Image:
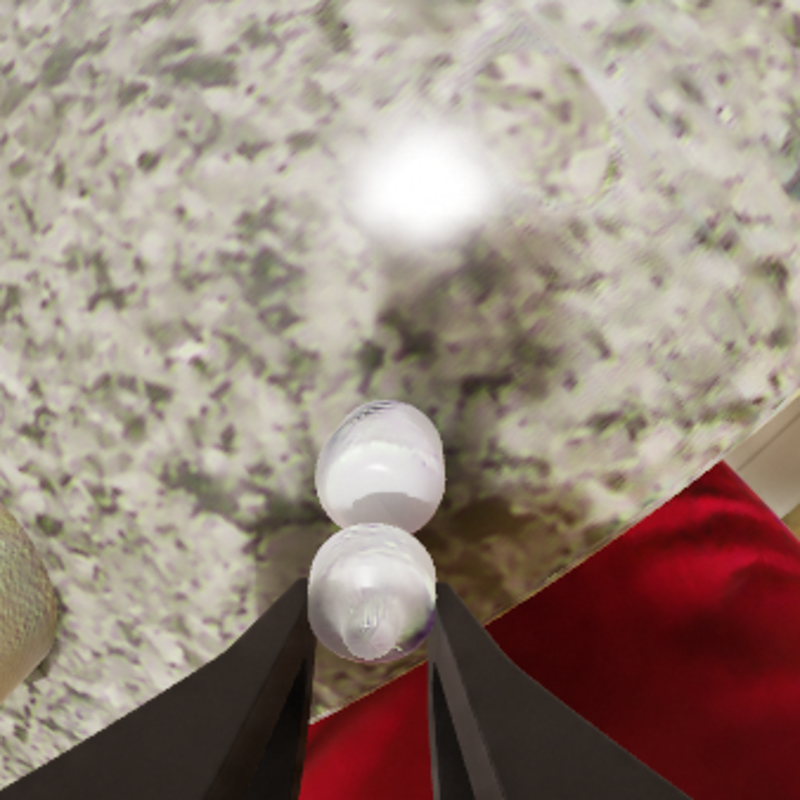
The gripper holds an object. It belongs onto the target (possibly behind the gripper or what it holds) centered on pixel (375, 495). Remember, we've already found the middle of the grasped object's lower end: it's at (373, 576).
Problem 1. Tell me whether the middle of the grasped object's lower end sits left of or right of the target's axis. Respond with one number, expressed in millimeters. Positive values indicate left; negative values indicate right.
-3.7

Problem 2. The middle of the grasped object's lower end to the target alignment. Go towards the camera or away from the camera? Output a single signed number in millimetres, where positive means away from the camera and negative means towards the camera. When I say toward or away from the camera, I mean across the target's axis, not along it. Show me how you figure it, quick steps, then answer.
Leading end at (373, 576), target at (375, 495)
Gap along the axis ≈ 22.5 mm
Pushed straight on, it lands at (385, 525)
Its miss has a component of 26.9 px away from the camera
Scale that way ≈ 4.22 px/mm
Offset = 26.9 / 4.22 = 6.4 mm
Answer: -6.4

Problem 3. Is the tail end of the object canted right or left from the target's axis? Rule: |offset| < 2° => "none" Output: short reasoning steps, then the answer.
Leading end at (373, 576)
20 mm back along its center line: (369, 638)
If it were straight, that would be at (359, 637)
The difference has a component of 10.1 px right
At about 6.39 px/mm, that's 10.1 / 6.39 = 1.6 mm
Its tail end leans asin(1.6 / 20) = 5° that way, so its leading end points left
Answer: Right

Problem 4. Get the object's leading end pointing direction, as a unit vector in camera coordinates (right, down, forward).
[0.01, -0.25, 0.97]

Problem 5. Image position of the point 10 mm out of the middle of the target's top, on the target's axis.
(369, 514)

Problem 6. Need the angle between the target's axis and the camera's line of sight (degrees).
23°

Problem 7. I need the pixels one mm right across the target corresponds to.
4.7

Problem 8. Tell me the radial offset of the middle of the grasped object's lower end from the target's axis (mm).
7.4 mm
